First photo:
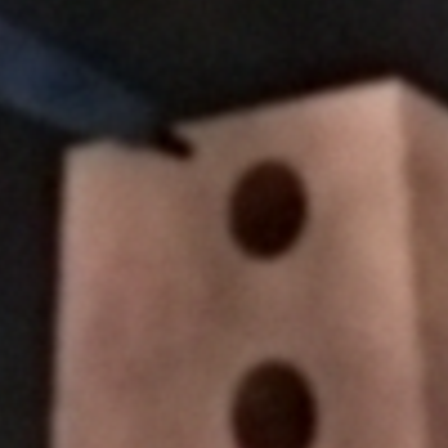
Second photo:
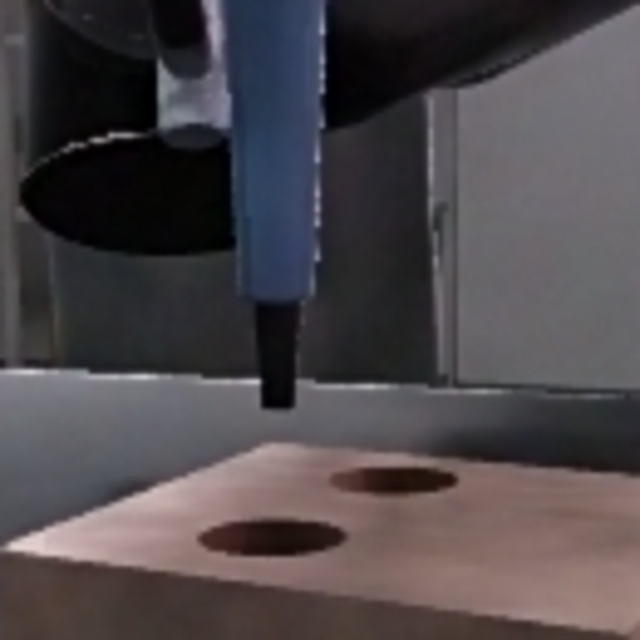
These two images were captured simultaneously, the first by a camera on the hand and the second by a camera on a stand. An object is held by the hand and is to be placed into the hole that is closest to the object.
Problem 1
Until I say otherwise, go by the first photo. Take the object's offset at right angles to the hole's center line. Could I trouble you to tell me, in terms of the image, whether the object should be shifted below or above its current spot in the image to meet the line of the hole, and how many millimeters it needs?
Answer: Below, 1.7 mm
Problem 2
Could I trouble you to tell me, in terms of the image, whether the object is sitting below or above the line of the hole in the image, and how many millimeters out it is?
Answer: Above, 1.7 mm
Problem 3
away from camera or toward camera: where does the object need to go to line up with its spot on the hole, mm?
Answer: toward camera, 4.0 mm
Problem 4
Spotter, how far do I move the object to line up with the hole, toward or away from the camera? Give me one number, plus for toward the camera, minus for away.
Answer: +4.0 mm
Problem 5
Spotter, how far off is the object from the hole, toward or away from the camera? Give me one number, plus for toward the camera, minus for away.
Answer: -4.0 mm
